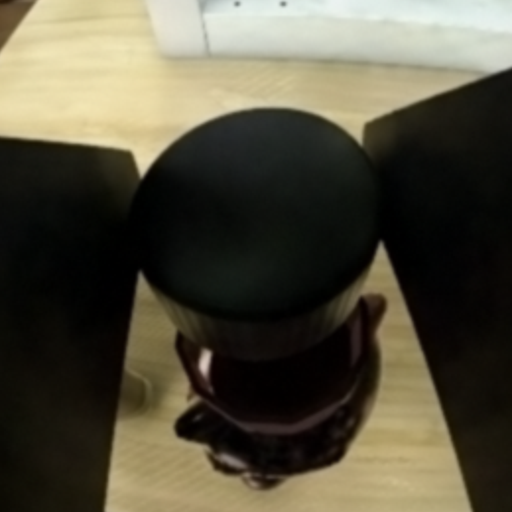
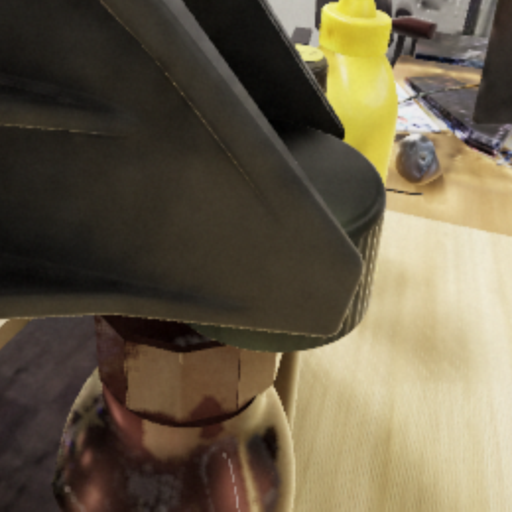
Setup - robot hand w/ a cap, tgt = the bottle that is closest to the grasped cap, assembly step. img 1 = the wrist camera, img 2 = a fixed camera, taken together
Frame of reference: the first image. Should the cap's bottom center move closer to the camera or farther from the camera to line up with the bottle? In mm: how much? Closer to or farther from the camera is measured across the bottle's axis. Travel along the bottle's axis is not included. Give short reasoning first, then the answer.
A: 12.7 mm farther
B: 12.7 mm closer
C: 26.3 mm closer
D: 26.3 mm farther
The first image: bottom at (260, 254), bottle at (271, 327)
The second image: bottom at (268, 265), bottle at (195, 275)
Let g be the gap along the axis, d the offset away from the first image's camera, and s the offset to the right in the first image
s ≈ -0.2 mm
In the first image it looks 13.1 mm out along the axis: 0.31 g + 0.95 d = 13.1
In the second image it looks 1.2 mm out along the axis: 0.77 g - 0.11 d - 0.62 s = 1.2
Solving: g = 3.2 mm, d = 12.7 mm
So: B
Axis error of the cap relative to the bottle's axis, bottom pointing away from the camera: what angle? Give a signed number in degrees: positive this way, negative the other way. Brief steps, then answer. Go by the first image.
Bottom at (260, 254)
20 mm back along its center line: (251, 192)
If it were straight, that would be at (250, 191)
The difference has a component of 2.1 px closer to the camera
At about 5.86 px/mm, that's 2.1 / 5.86 = 0.4 mm
Its rear end leans asin(0.4 / 20) = 1° that way, so its bottom points farther from the camera
So: 1
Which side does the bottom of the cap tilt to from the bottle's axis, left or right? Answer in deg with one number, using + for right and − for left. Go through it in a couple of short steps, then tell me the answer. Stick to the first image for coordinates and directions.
Bottom at (260, 254)
20 mm back along its center line: (251, 192)
If it were straight, that would be at (250, 191)
The difference has a component of 1.0 px right
At about 7.11 px/mm, that's 1.0 / 7.11 = 0.1 mm
Its rear end leans asin(0.1 / 20) = 0° that way
So: 0
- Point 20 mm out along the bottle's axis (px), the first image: (265, 282)
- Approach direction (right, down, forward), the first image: [0.11, 0.59, 0.80]
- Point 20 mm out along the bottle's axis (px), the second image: (196, 174)
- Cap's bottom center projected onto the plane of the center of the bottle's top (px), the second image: (267, 280)
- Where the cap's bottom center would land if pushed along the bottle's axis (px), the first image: (261, 262)
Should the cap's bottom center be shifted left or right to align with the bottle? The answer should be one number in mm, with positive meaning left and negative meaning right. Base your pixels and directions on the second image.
12.7
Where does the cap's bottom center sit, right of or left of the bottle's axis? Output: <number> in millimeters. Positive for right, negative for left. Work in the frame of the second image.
12.7
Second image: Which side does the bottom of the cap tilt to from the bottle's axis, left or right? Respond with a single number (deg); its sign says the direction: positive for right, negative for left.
1
